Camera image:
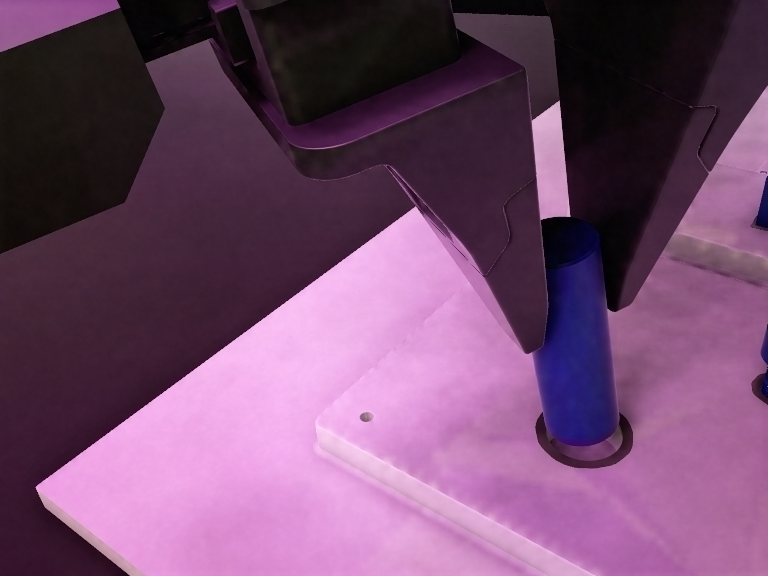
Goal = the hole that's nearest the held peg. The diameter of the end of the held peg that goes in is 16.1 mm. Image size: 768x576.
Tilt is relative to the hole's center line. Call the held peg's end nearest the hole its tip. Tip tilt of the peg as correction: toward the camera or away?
As correction, the tip should be tilted 4° toward the camera.

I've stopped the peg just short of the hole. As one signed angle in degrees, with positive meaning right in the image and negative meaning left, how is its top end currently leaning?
-9°

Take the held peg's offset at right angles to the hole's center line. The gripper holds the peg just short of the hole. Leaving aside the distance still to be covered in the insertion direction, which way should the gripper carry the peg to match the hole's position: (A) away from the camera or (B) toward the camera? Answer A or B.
A

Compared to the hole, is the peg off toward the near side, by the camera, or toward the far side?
Toward the near side, 3.2 mm.

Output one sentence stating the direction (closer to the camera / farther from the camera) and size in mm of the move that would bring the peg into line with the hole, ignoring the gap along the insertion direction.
Move it 3.2 mm farther from the camera.

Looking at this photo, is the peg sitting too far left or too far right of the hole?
It's sitting too far left.

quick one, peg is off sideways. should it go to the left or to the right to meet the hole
to the right
